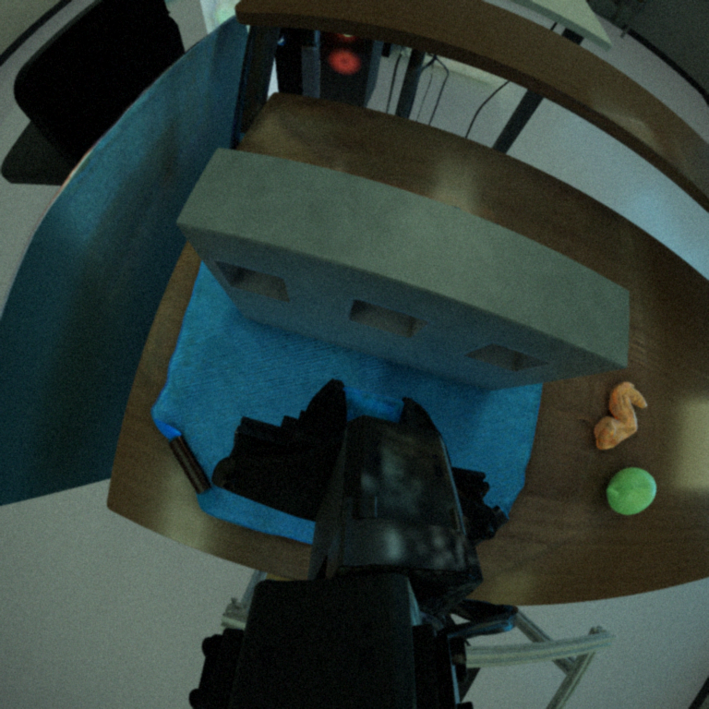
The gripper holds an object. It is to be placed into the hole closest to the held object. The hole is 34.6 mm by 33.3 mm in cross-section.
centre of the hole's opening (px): (385,320)
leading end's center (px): (369,391)
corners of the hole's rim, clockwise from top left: (354,298), (429,321), (409,338), (347,319)
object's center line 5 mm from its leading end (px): (366,402)
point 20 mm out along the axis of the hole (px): (374,361)
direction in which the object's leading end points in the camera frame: [0.26, -0.96, 0.08]

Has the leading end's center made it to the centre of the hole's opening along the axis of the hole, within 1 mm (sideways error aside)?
no
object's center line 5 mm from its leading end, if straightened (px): (366,402)
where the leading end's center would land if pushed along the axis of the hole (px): (387,326)

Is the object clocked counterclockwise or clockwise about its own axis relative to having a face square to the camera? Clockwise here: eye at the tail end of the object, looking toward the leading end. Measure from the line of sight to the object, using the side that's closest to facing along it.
clockwise

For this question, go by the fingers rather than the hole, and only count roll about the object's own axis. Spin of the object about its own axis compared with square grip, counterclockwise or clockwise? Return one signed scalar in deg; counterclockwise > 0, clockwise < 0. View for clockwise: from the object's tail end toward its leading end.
-1

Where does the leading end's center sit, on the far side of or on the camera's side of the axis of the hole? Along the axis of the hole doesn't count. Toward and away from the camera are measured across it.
far side

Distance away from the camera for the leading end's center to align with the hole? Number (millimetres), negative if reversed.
-7.7

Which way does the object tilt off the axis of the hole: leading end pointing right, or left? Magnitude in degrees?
0°

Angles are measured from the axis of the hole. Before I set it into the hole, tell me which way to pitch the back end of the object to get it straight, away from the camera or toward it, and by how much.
Toward the camera by 6°

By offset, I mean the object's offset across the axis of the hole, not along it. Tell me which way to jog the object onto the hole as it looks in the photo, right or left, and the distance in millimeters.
Left, 1.7 millimeters
